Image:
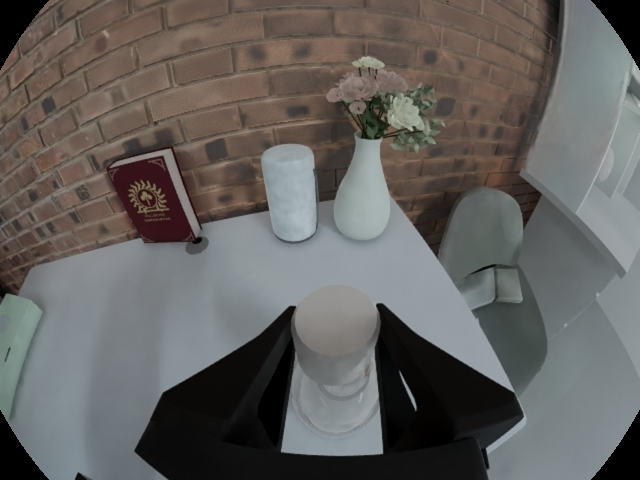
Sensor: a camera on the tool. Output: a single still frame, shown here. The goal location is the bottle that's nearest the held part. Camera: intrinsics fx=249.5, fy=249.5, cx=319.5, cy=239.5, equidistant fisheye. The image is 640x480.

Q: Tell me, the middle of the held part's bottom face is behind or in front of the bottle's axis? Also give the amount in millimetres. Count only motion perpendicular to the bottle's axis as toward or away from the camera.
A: in front, 4 mm
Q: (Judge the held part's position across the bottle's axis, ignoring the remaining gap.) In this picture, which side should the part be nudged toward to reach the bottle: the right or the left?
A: It should be nudged toward the right.
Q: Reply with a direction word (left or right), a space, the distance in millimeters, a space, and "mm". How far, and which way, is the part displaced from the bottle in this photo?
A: left 7 mm
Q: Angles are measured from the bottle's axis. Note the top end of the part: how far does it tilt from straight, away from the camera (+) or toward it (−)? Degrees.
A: 5°
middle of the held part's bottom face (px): [334, 349]
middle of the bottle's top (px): [345, 362]
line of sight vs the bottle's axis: 18 degrees
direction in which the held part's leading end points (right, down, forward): [0.03, 0.77, 0.63]
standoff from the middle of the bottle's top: 30 mm
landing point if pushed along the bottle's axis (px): [333, 367]
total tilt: 5 degrees
